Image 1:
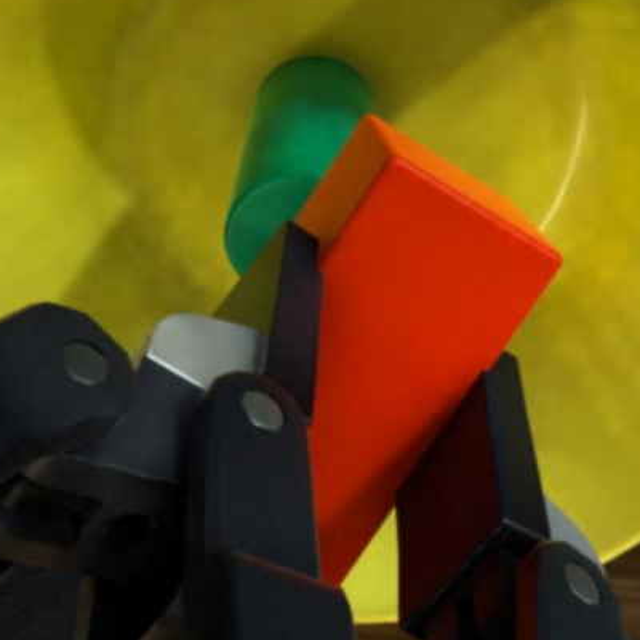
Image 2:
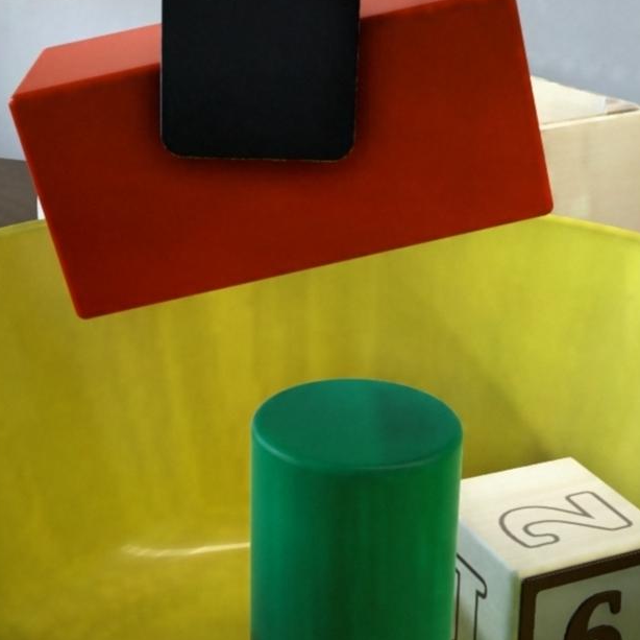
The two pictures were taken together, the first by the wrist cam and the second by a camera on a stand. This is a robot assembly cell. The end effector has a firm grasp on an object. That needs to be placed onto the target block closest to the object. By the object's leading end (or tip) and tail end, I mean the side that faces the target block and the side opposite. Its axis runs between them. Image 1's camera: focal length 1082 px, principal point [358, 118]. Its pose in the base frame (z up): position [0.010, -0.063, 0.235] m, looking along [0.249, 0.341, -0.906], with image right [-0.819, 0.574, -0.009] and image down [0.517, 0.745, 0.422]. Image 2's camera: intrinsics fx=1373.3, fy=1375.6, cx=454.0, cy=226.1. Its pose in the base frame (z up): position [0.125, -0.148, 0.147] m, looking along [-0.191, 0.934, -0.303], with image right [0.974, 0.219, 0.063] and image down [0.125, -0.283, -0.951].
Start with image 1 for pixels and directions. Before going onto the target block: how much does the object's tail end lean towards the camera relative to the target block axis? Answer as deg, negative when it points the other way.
13

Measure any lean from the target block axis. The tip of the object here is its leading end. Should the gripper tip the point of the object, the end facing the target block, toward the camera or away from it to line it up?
Toward the camera

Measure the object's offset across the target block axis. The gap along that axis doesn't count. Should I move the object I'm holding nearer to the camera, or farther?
I should move it farther.

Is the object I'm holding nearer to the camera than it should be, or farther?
It's nearer than it should be.
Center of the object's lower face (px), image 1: [338, 308]
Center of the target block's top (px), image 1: [300, 242]
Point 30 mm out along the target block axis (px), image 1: [289, 342]
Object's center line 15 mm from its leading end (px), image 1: [348, 346]
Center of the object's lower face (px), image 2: [315, 235]
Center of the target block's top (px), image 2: [358, 418]
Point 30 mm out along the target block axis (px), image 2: [368, 205]
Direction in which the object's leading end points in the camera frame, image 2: [0.19, 0.92, 0.34]
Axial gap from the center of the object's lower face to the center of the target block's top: 24.4 mm
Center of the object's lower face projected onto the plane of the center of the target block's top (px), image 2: [309, 403]
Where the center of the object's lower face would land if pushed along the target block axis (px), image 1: [341, 230]

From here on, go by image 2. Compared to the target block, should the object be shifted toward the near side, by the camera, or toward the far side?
Toward the near side, 4.3 mm.

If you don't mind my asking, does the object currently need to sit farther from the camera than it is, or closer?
closer
